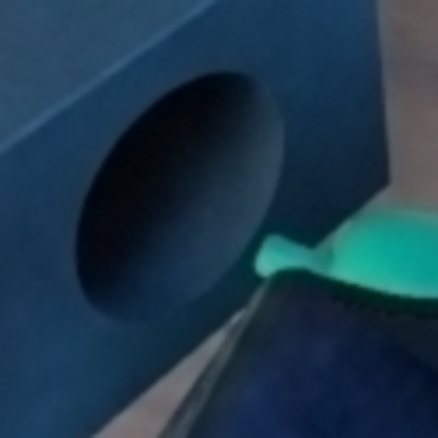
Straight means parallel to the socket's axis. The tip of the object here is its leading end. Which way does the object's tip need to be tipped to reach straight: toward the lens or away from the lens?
Away from the lens, by 35°.
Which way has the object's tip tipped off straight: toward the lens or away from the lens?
Toward the lens, by 35°.
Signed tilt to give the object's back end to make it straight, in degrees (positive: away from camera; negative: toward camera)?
-35°
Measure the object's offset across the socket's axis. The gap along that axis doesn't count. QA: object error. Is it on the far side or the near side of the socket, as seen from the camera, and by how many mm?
Far side, 11 mm
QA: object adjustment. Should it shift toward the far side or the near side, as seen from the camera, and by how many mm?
Near side, 11 mm
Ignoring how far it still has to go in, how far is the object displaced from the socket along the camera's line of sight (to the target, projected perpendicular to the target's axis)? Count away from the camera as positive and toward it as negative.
+11 mm
